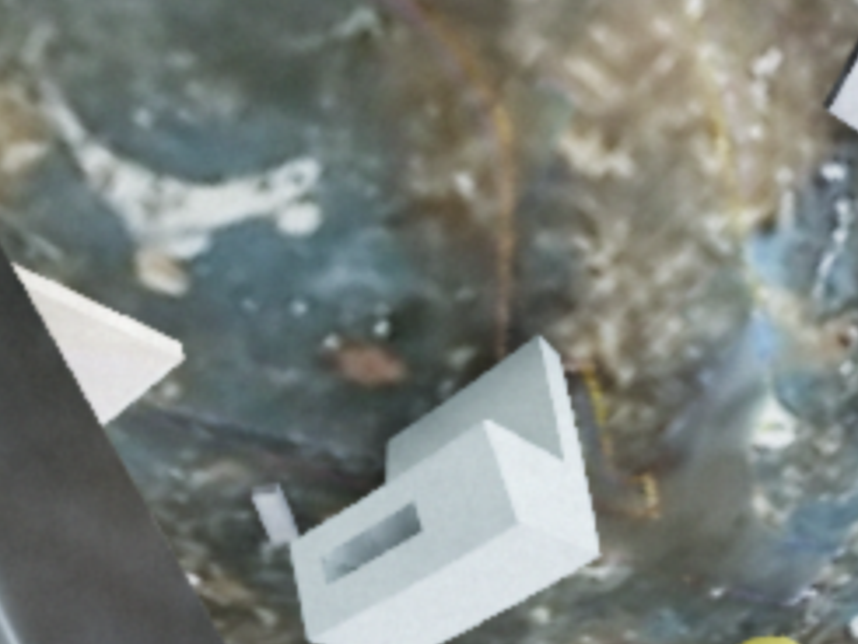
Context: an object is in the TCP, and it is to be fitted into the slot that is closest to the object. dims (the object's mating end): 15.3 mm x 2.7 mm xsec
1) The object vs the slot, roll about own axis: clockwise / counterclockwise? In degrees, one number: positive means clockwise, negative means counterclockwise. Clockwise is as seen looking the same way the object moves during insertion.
-3
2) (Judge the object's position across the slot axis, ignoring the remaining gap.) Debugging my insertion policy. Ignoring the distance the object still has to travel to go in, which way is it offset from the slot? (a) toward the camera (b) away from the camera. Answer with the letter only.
b
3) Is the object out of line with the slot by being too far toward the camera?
No
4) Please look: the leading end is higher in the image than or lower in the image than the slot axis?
higher
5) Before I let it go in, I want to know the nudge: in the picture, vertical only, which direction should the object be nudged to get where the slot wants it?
Down
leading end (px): (142,385)
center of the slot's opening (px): (369,544)
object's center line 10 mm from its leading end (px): (80,358)
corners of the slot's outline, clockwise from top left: (320,556), (413,500), (422,531), (326,586)
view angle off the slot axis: 39°
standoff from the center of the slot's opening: 39.7 mm
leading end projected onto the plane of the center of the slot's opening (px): (338,468)
